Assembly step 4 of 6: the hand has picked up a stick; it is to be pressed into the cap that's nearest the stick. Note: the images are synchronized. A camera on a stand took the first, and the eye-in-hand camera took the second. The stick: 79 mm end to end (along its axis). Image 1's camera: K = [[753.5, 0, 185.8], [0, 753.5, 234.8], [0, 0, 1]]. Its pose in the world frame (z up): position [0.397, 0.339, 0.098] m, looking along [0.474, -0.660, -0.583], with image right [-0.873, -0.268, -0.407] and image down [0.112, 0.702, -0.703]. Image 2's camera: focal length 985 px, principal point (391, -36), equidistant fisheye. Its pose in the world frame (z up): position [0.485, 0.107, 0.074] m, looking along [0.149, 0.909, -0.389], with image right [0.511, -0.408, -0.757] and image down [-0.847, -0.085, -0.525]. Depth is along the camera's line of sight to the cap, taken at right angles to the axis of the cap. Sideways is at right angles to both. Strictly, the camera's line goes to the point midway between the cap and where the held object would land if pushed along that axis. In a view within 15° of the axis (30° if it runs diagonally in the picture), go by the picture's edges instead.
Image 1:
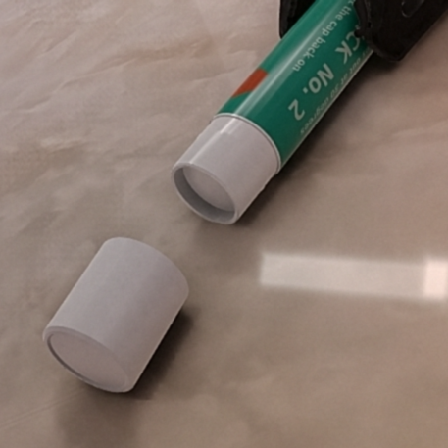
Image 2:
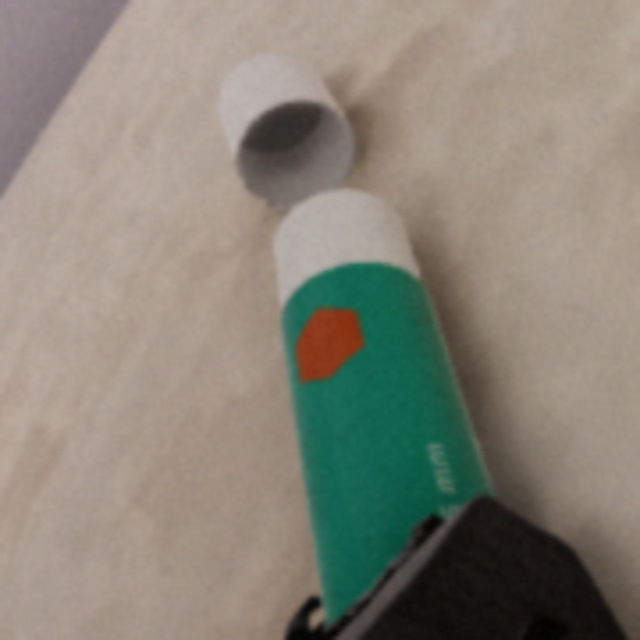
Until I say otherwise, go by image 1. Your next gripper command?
Swing the stick's rear end 7 degrees left and 8 degrees away from the camera, pivoting on its leading end. Shift the stick 2 mm left. Then guide it straight in.
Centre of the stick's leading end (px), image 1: (203, 195)
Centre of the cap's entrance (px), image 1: (144, 272)
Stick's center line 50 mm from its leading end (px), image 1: (319, 55)
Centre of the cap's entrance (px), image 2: (296, 155)
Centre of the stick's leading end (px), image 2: (339, 240)
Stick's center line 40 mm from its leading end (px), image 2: (391, 469)
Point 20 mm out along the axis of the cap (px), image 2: (327, 216)
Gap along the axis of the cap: 24 mm
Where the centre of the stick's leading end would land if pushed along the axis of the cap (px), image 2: (301, 164)
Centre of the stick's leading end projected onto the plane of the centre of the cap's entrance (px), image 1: (151, 278)
